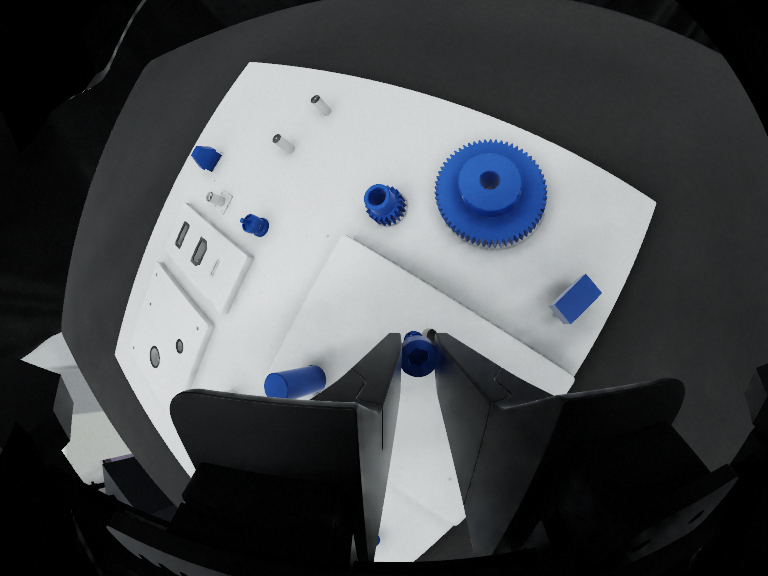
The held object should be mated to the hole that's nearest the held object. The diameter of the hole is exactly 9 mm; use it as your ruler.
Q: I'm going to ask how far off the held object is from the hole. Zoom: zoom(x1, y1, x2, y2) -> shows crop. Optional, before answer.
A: zoom(360, 280, 460, 380)
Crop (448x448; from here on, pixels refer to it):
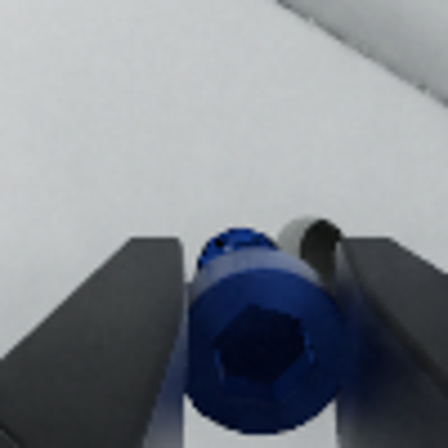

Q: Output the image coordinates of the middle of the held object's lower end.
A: [239, 269]

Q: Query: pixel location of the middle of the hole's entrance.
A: [310, 256]

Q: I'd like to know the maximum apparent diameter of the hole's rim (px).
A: 79 px

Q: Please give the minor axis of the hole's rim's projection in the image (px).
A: 77 px

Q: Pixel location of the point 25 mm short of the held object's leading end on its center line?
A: [260, 340]

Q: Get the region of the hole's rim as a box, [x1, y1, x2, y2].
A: [271, 216, 349, 295]

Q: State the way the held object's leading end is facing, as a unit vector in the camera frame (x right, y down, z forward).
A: [0.03, -0.06, 1.00]

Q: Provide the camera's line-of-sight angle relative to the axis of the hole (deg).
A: 13°

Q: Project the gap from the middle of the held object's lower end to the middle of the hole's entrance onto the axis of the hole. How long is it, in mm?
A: Hard to tell when looking along the axis: roughly 19 to 36 mm. A side view would help.

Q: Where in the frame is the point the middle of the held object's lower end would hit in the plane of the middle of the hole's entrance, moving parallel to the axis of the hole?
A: [314, 256]

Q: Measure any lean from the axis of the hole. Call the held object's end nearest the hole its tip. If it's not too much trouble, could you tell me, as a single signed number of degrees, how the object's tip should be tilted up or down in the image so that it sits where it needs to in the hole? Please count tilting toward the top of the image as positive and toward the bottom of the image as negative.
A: -10°

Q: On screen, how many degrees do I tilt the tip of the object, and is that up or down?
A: 10°, down

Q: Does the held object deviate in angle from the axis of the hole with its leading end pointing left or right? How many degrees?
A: Left, 18°

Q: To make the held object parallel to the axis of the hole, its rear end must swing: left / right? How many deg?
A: Left, 18°
